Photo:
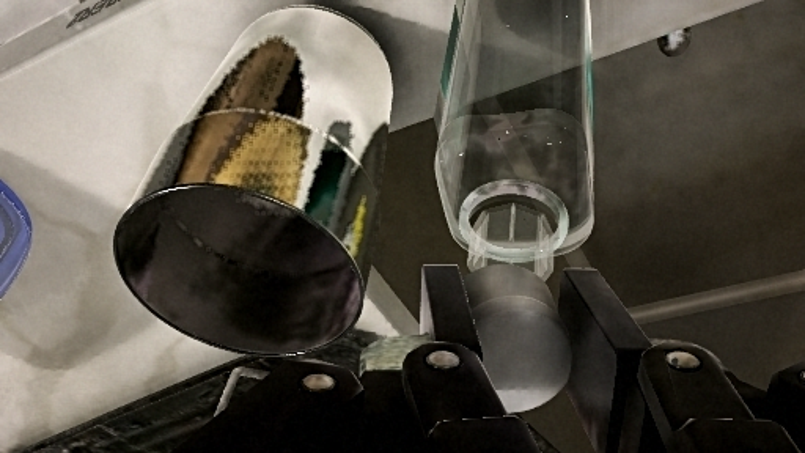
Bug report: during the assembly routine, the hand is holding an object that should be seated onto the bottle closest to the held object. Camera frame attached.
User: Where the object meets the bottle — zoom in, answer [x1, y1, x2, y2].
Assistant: [340, 150, 620, 430]
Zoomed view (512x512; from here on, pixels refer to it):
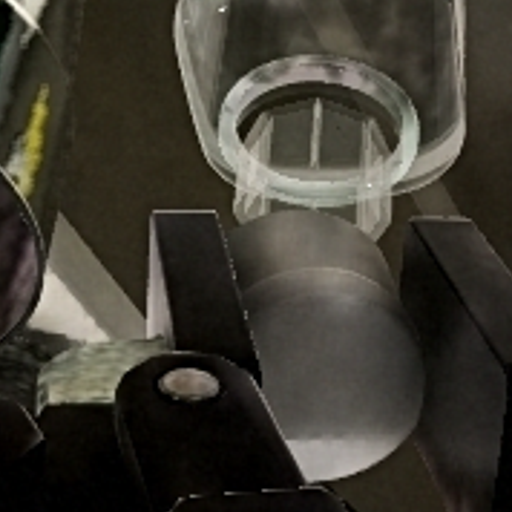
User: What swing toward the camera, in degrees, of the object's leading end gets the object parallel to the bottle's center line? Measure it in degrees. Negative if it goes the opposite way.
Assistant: 20
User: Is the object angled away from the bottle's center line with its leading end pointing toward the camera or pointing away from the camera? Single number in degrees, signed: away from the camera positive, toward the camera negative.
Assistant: 20
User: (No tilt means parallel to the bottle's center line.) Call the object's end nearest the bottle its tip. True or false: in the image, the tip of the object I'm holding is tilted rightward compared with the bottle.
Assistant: False
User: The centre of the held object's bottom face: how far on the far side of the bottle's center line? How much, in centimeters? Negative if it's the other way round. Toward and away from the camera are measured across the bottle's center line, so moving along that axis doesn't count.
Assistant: 0.28
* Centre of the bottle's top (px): (311, 217)
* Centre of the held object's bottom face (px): (290, 298)
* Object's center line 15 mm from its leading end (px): (312, 372)
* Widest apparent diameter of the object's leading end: 205 px
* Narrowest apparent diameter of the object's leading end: 172 px
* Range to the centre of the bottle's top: 18.3 cm
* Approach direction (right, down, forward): [0.14, -0.71, 0.69]
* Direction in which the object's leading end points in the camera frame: [-0.06, -0.43, 0.90]
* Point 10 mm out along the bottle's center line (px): (306, 283)
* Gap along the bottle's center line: 1.00 cm
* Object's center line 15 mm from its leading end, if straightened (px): (281, 407)
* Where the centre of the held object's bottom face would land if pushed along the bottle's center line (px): (295, 232)
